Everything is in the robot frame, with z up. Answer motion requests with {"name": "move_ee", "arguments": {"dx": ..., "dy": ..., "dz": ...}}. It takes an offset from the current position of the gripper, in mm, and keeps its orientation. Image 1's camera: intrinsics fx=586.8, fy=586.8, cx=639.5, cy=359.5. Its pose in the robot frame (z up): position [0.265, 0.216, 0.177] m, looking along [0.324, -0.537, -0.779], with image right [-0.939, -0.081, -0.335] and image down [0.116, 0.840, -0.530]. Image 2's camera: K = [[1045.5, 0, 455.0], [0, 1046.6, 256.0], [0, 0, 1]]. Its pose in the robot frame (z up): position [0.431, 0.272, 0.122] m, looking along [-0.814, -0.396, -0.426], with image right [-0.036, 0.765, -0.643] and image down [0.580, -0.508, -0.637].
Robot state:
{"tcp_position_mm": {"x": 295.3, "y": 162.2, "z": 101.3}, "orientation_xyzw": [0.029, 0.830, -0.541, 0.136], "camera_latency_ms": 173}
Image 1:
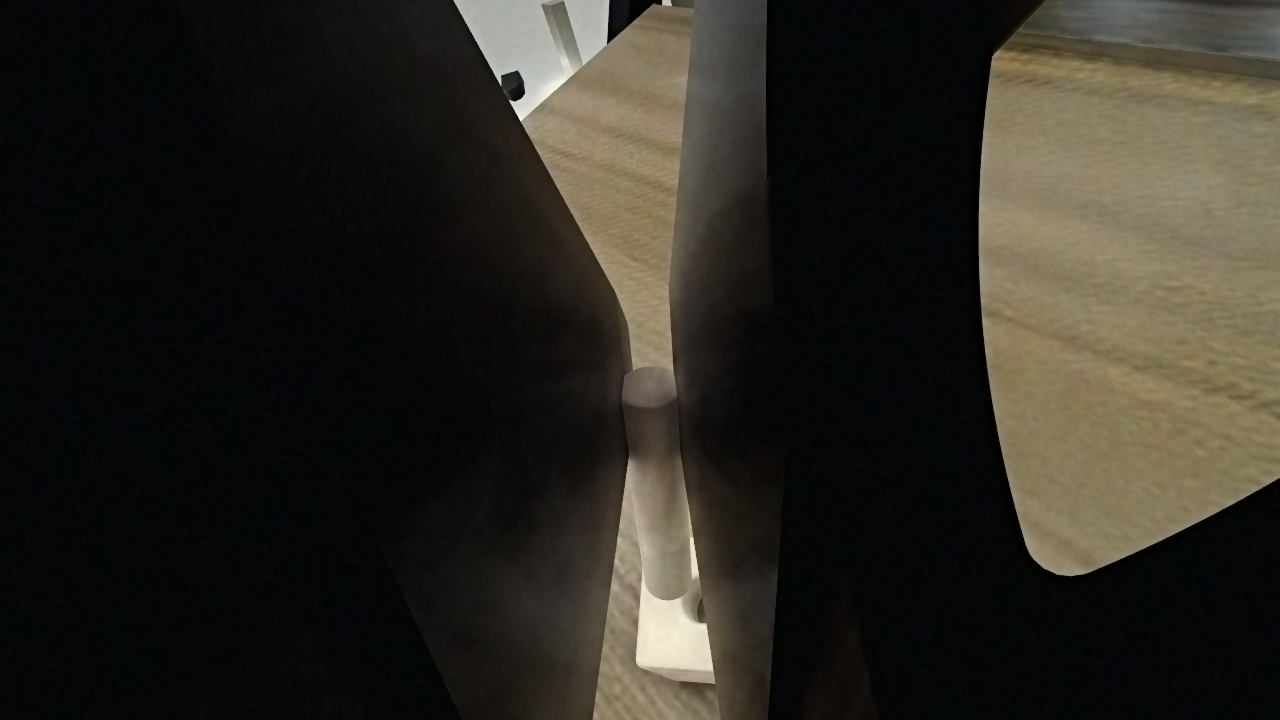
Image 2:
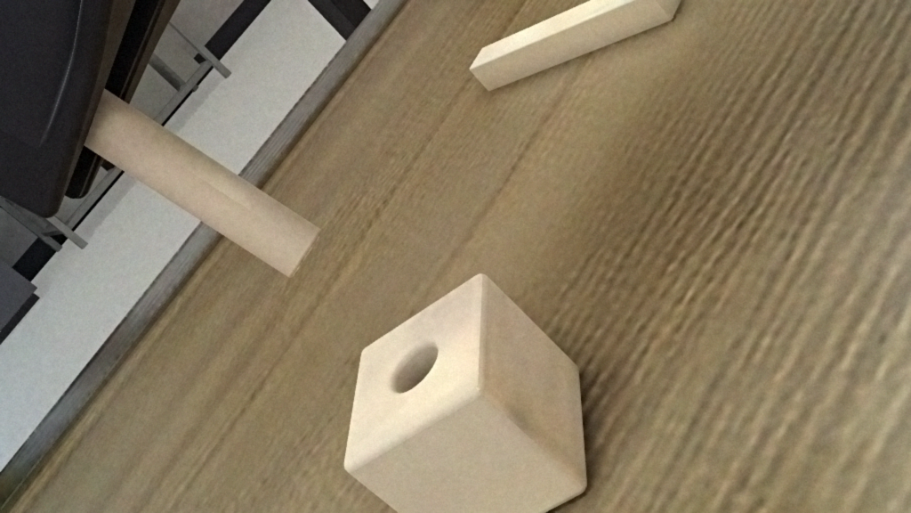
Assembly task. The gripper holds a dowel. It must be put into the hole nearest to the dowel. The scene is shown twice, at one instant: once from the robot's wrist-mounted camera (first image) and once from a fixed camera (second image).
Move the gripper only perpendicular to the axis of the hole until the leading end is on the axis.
{"name": "move_ee", "arguments": {"dx": 0.5, "dy": -1.9, "dz": 0.0}}

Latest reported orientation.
[0.029, 0.830, -0.541, 0.136]
